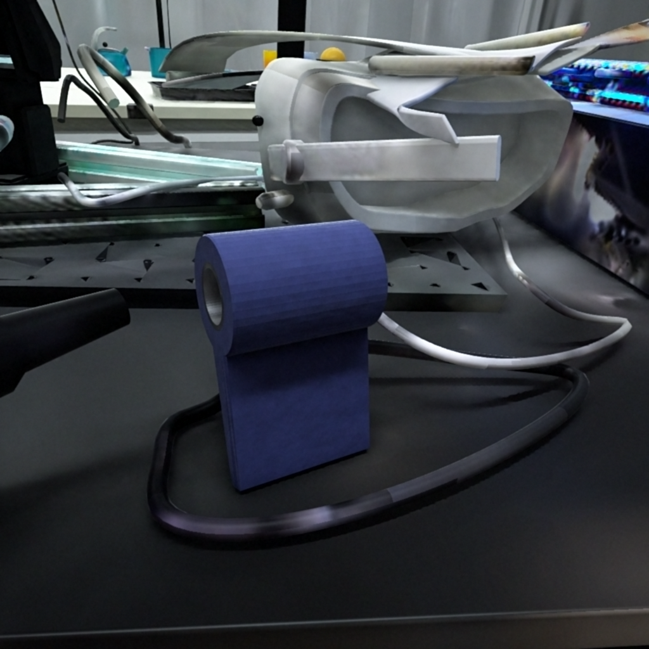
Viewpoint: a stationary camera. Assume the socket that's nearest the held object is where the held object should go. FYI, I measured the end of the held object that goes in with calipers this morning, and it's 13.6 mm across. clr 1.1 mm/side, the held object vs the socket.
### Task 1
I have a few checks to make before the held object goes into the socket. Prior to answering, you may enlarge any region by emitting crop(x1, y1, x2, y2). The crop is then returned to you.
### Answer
crop(0, 140, 330, 470)
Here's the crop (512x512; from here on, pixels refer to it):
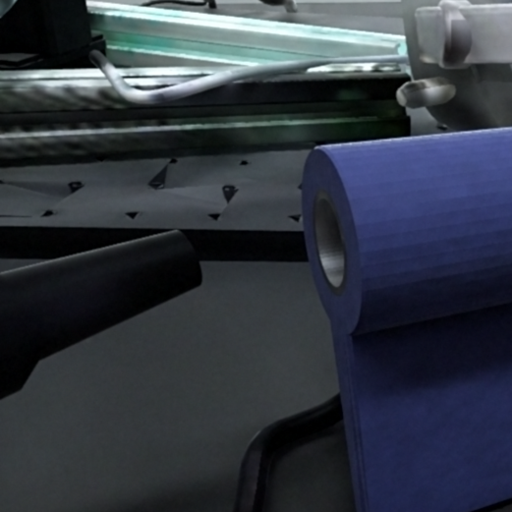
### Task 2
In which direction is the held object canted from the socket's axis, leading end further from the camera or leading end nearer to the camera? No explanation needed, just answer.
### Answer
Further
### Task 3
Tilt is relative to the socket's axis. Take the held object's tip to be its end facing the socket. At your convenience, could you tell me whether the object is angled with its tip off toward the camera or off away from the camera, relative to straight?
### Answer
Away
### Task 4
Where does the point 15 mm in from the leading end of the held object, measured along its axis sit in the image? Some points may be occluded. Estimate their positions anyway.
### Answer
(96, 291)
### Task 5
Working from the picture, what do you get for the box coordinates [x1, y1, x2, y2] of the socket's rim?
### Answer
[315, 198, 343, 286]
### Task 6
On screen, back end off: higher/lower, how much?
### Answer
Lower, 12°
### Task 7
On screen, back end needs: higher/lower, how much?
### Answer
Higher, 12°
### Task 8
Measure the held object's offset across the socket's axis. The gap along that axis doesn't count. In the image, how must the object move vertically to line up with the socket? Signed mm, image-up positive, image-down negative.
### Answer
-1.0 mm
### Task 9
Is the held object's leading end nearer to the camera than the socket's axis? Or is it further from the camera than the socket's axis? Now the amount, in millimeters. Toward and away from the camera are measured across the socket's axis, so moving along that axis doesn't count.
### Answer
3.0 mm further
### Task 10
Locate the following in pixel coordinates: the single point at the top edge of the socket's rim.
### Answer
(321, 198)
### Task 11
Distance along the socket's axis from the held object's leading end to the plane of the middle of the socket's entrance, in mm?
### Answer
23.2 mm
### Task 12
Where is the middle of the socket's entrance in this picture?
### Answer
(329, 242)
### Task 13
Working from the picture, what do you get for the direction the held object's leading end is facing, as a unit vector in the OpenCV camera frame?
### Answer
[0.72, -0.37, 0.59]
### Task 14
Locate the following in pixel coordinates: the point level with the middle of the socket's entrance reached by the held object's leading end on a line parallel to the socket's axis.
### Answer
(323, 237)
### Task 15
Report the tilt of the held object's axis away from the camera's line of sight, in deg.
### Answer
73
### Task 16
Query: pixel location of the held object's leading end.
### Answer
(187, 258)
